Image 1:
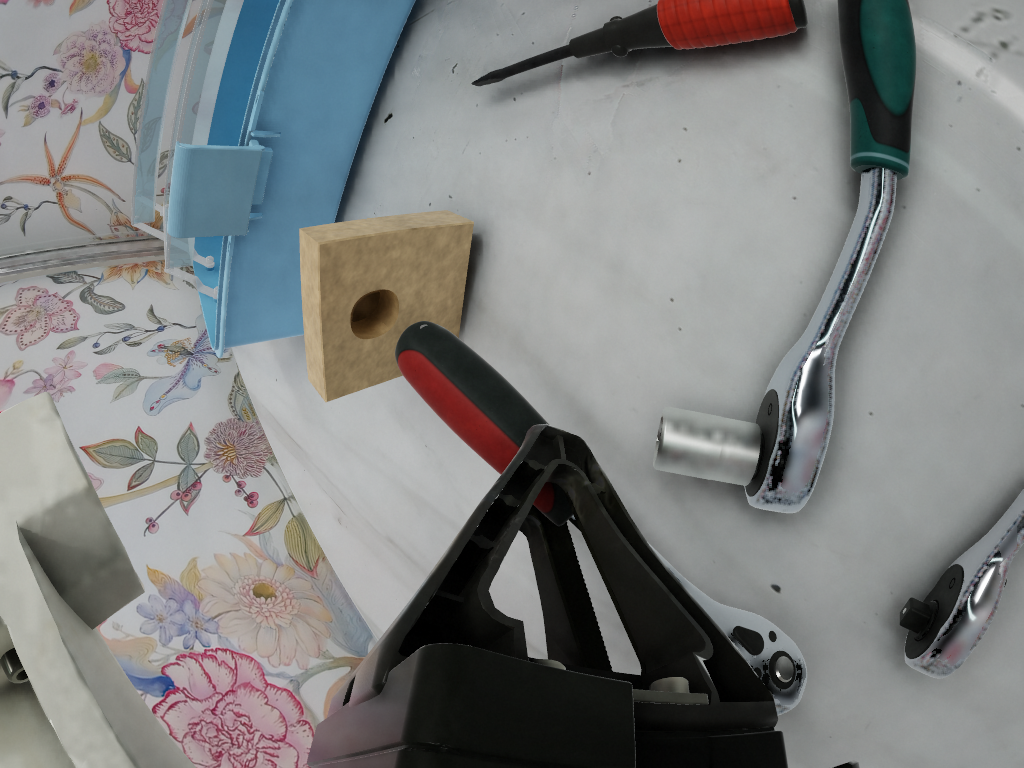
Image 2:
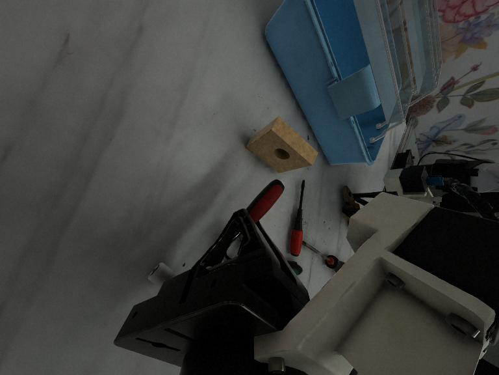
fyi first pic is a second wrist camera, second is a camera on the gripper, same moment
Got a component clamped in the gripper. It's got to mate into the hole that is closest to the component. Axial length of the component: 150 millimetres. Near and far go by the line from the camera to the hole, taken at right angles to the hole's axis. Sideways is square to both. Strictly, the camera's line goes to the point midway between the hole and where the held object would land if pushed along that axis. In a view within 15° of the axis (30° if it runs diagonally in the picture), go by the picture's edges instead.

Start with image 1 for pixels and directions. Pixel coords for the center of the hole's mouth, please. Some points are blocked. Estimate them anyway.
[375, 314]
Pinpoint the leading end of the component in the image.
[408, 335]
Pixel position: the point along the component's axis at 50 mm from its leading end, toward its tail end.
[530, 458]
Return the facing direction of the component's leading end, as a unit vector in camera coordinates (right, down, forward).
[-0.69, -0.66, 0.29]
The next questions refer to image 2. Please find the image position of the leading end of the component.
[280, 182]
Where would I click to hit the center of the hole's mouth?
[281, 154]
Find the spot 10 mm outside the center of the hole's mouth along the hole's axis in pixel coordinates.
[278, 161]
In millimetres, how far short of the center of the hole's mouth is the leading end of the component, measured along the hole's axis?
33.6 mm
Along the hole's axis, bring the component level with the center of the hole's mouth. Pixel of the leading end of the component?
[291, 157]
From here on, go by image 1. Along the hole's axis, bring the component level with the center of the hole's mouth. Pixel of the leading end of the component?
[357, 292]
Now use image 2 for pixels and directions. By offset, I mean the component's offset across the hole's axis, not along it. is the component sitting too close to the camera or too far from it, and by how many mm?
too close to the camera, 1.6 mm
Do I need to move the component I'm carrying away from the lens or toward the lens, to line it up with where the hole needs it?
I need to move it away from the lens.
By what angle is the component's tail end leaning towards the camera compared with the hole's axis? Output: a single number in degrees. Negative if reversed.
1.0
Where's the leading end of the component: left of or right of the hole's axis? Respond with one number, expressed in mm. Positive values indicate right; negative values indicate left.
12.7
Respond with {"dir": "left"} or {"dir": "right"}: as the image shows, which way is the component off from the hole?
{"dir": "right"}
